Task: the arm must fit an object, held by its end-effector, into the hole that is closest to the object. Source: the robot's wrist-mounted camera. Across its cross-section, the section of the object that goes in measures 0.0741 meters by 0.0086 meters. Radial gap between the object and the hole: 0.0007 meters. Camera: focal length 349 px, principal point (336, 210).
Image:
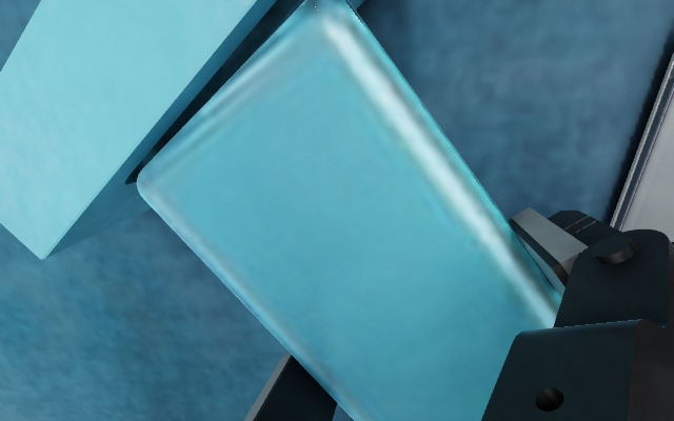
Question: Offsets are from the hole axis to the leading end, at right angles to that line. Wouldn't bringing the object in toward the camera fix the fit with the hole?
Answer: No
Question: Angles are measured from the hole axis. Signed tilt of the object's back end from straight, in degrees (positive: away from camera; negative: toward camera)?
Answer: +2.3°
